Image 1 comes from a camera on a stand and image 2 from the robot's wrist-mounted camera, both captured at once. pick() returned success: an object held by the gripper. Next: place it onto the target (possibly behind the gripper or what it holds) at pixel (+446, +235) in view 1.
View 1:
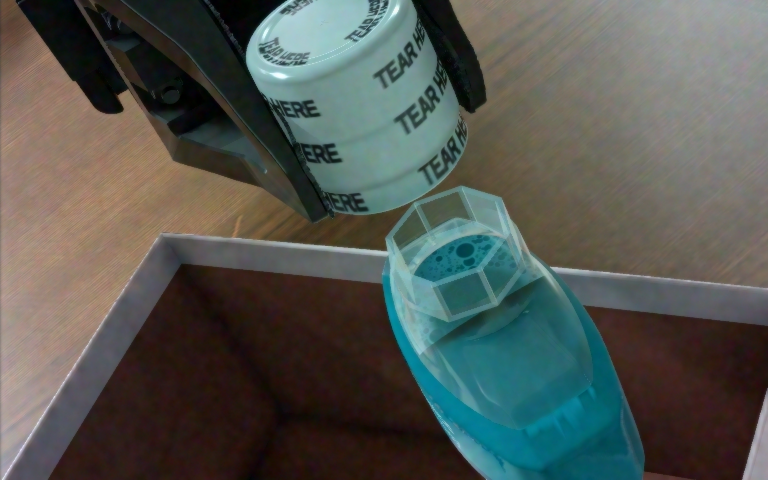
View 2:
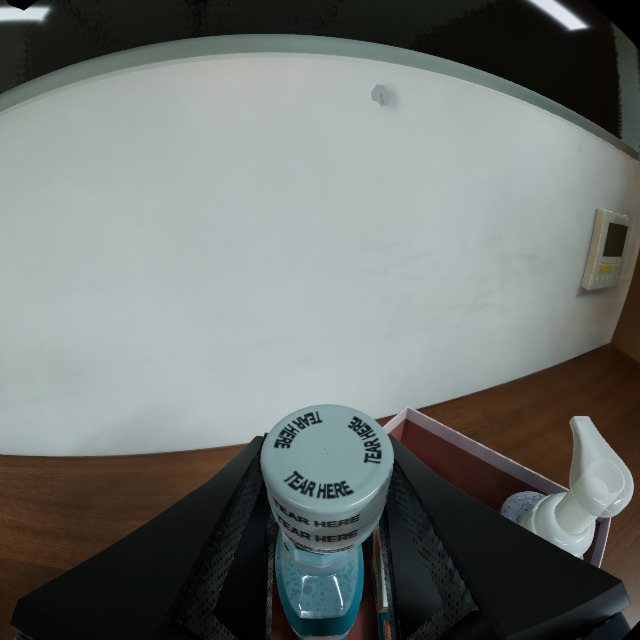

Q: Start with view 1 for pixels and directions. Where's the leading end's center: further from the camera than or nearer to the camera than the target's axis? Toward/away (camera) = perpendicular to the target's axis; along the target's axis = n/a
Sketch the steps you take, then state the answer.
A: View 1: leading end at (390, 160), target at (446, 235)
View 2: leading end at (327, 507), target at (318, 526)
Let g be the gap along the axis, d the offset away from view 1's camera, and s the offset to the right in view 1
s ≈ -3.5 mm
In view 1 it looks 17.2 mm out along the axis: 0.72 g + 0.69 d + 0.01 s = 17.2
In view 2 it looks 6.2 mm out along the axis: 0.44 g - 0.89 d + 0.13 s = 6.2
Solving: g = 21.1 mm, d = 3.0 mm
Answer: Further
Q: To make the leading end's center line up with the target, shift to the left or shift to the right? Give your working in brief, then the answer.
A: Leading end at (390, 160), target at (446, 235)
Gap along the axis ≈ 21.1 mm
Pushed straight on, it lands at (426, 233)
Its miss has a component of 17.6 px to the left
Scale that way ≈ 5.04 px/mm
Offset = 17.6 / 5.04 = 3.5 mm
Answer: Right
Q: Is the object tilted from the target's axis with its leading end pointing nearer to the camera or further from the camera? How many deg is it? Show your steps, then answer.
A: Leading end at (390, 160)
30 mm back along its center line: (329, 33)
If it were straight, that would be at (332, 41)
The difference has a component of 9.9 px further from the camera
At about 3.26 px/mm, that's 9.9 / 3.26 = 3.0 mm
Its tail end leans asin(3.0 / 30) = 6° that way, so its leading end points nearer to the camera
Answer: 6° nearer
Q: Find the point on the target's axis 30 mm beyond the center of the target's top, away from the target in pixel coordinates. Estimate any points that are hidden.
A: (395, 127)
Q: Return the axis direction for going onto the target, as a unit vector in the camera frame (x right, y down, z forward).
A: [0.34, 0.65, 0.68]
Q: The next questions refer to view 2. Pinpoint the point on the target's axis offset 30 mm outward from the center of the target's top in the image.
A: (316, 483)
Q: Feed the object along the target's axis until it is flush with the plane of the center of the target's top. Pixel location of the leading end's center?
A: (327, 534)
